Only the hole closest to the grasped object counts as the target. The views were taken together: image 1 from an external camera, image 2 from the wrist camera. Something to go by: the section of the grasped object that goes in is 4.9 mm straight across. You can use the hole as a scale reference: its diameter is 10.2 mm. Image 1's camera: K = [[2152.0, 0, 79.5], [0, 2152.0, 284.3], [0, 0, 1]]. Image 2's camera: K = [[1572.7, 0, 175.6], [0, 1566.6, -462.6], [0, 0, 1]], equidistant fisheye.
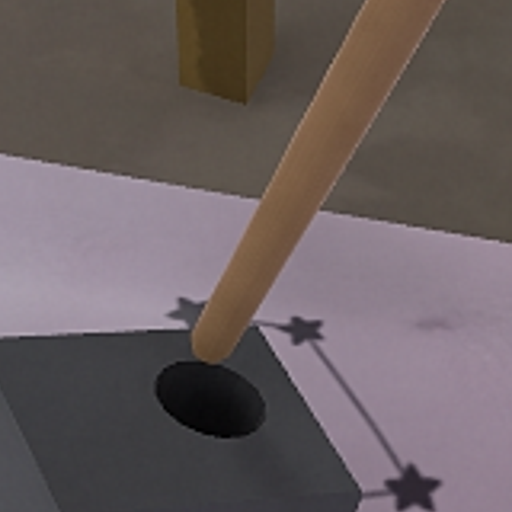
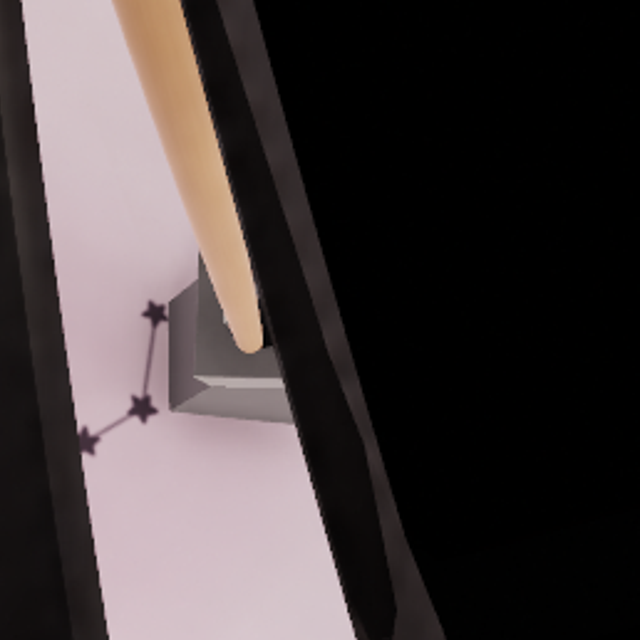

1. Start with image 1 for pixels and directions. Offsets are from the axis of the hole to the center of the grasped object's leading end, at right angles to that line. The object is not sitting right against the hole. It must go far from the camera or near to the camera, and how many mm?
Near to the camera, by 4 mm.
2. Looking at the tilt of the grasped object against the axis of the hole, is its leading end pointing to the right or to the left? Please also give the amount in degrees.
7 degrees left
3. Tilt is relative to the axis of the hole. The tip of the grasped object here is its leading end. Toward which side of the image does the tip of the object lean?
Left
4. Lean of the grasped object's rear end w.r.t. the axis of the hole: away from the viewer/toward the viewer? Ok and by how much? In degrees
7 degrees toward
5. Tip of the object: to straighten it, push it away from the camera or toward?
Toward
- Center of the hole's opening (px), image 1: (210, 398)
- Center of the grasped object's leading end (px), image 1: (206, 351)
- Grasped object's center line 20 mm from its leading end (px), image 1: (293, 198)
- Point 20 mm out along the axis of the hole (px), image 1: (276, 220)
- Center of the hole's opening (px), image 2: (257, 316)
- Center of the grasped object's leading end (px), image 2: (250, 342)
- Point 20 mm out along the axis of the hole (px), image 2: (252, 305)
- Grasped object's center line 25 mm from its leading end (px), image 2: (238, 301)
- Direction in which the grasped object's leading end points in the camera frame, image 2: [0.11, 0.68, 0.73]
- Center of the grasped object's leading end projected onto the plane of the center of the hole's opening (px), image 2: (250, 343)
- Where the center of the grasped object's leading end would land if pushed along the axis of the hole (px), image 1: (201, 366)
